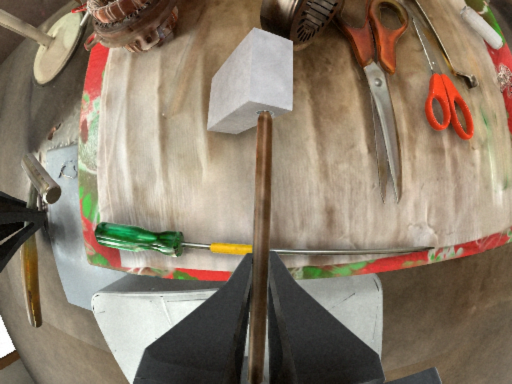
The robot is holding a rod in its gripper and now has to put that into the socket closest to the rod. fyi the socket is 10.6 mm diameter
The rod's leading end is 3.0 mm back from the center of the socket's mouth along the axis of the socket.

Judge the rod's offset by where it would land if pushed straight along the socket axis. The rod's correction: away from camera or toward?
Away from the camera.
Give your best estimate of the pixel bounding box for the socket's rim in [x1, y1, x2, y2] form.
[256, 110, 273, 115]
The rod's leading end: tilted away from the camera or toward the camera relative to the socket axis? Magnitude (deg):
away, 14.8 degrees
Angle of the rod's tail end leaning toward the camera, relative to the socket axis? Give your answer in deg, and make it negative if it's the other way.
+14.8
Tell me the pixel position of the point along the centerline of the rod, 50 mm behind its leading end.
[262, 196]
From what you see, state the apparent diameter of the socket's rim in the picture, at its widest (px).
17 px
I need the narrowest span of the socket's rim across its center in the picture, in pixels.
5 px
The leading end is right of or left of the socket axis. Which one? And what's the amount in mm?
0 mm
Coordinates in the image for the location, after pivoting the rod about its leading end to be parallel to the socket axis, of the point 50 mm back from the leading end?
[260, 198]
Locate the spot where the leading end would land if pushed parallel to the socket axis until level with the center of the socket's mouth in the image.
[265, 109]
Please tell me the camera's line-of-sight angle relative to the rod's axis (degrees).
57.9 degrees
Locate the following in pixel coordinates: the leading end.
[265, 114]
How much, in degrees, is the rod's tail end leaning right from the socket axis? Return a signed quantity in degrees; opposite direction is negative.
+0.9
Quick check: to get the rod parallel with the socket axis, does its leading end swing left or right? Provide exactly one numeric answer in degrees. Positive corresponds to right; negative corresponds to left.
+0.9
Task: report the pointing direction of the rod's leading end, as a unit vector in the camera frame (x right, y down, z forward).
[0.04, -0.98, 0.22]
